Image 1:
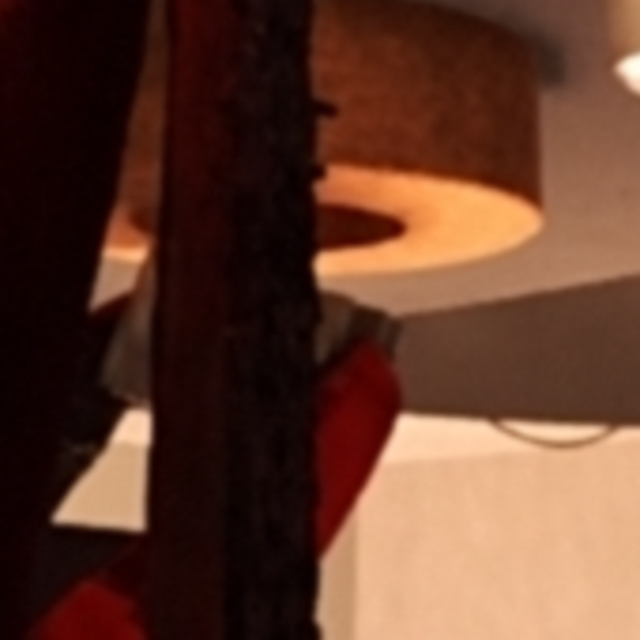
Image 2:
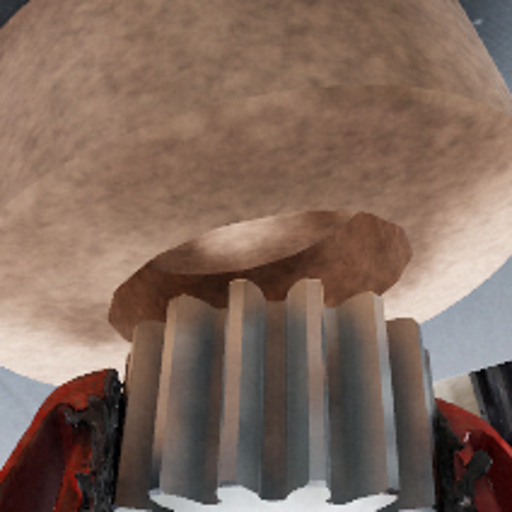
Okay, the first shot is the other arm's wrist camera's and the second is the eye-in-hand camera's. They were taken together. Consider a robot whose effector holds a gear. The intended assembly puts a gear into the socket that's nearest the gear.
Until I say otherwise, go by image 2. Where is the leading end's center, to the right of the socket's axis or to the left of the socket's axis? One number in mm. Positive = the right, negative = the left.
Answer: -0.3
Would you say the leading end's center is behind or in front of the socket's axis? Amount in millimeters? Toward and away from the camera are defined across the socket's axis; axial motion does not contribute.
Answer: 2.4 mm behind
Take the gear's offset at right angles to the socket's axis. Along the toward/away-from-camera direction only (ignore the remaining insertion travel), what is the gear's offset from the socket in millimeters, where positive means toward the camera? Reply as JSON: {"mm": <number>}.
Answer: {"mm": -2.4}
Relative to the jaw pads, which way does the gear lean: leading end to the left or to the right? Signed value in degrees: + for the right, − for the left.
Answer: 0.3
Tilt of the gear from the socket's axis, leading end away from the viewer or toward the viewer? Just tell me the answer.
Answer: Away
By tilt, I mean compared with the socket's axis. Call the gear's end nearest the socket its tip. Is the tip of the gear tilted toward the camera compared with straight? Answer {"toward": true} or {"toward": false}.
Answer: {"toward": false}
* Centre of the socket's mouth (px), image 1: (267, 227)
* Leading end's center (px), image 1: (276, 286)
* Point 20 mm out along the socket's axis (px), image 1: (263, 346)
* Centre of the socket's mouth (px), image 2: (263, 295)
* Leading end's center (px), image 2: (277, 362)
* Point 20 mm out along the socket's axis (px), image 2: (296, 428)
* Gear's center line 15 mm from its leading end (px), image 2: (276, 462)
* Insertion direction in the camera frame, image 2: [-0.19, -0.82, 0.54]
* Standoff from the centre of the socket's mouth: 9.6 mm
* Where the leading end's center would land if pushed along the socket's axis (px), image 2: (262, 301)
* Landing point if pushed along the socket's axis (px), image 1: (278, 229)
